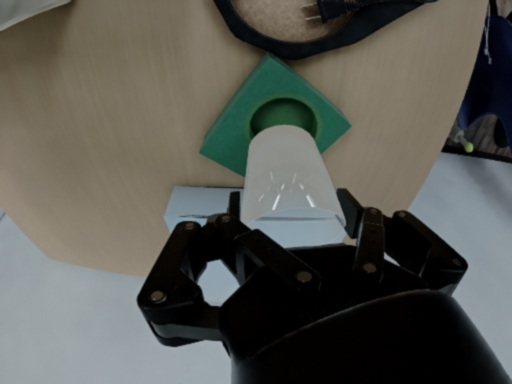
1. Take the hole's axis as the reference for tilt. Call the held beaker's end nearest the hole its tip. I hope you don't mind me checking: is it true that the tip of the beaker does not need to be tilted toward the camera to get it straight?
Yes

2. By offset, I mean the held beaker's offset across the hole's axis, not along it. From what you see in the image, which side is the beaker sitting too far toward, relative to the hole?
The left

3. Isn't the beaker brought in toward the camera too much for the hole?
No

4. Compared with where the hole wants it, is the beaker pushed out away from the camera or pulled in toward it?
Pushed out
